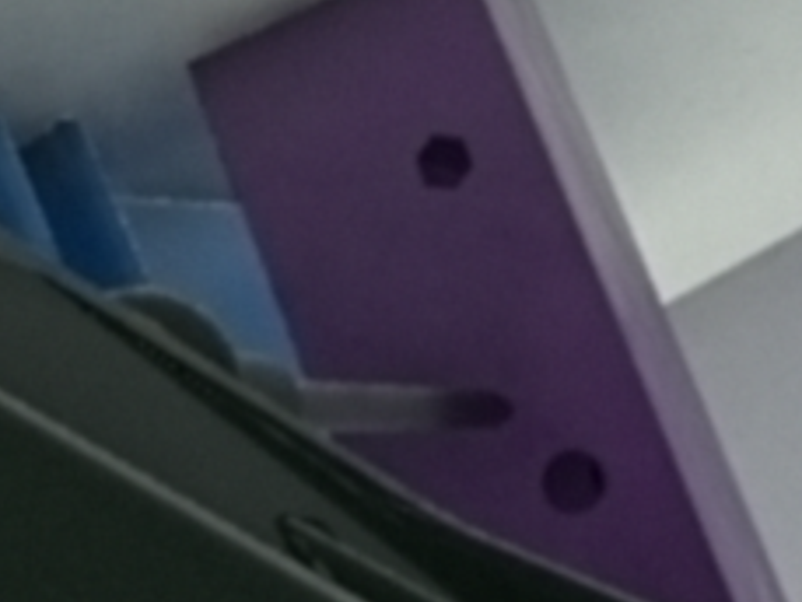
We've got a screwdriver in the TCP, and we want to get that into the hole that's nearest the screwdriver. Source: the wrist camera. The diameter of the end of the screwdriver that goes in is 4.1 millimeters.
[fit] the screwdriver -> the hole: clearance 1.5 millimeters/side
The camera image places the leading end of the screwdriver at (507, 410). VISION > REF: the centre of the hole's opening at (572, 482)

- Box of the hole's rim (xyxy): [540, 448, 605, 515]
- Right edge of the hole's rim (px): (605, 482)
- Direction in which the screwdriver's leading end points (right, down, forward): [0.26, 0.19, 0.95]
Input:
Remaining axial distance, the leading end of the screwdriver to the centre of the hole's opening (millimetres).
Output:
Hard to tell when looking along the axis: probably 0 to 15 mm. A look from the side would help.
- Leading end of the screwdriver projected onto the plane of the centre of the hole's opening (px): (512, 410)
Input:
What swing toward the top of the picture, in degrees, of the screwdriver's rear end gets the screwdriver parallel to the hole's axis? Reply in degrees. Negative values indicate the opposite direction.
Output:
-1
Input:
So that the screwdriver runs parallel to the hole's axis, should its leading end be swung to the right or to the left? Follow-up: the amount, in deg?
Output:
5° left
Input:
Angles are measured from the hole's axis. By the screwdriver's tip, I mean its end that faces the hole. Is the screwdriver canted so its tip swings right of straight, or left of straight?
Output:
Right
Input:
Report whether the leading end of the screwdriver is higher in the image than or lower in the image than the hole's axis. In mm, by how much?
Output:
8 mm higher
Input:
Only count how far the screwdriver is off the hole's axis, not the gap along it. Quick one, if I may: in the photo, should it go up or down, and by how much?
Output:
Down, 8 mm
